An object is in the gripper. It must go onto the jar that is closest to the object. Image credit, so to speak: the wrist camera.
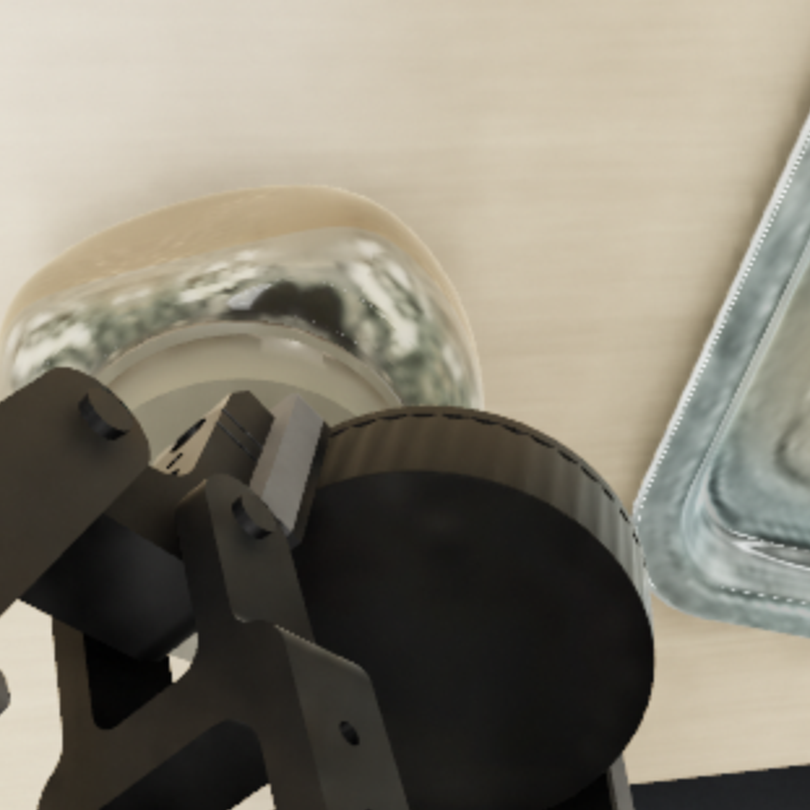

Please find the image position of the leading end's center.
(440, 594)

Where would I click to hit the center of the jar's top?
(247, 536)

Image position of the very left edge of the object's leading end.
(237, 594)

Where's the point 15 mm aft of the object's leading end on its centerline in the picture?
(431, 653)

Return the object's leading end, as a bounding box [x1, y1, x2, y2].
[235, 405, 647, 748]

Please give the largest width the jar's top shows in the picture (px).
346 px

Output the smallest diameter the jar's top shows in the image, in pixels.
287 px

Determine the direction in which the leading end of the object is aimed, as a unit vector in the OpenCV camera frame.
[0.06, -0.57, 0.82]

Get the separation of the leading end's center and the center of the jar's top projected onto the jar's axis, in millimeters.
18.2 mm

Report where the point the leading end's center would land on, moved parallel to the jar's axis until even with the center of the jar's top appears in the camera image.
(425, 532)

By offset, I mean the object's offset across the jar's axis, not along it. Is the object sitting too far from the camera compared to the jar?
Yes

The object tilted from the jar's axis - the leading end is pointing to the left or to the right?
Right

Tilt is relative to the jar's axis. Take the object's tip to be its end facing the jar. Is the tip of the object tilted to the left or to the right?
The tip is tilted to the right.

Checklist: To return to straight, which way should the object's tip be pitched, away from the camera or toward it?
The tip should be pitched 2° toward the camera.

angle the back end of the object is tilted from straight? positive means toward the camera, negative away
+2°

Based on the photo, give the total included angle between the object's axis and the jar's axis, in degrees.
13°
